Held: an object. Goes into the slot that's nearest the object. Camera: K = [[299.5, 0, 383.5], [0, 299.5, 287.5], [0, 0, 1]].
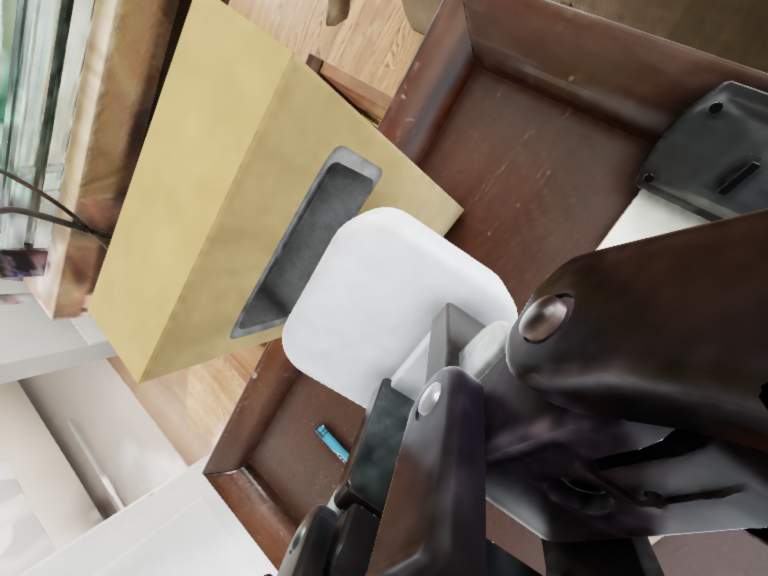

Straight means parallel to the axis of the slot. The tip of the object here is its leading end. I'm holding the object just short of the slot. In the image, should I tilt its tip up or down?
Up
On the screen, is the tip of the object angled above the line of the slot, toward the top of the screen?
No
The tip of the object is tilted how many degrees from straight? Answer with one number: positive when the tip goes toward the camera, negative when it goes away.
+16°
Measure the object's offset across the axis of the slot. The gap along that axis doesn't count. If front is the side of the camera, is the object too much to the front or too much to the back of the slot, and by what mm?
Too much to the front, 3.7 mm.
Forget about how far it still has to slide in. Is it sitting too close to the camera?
Yes
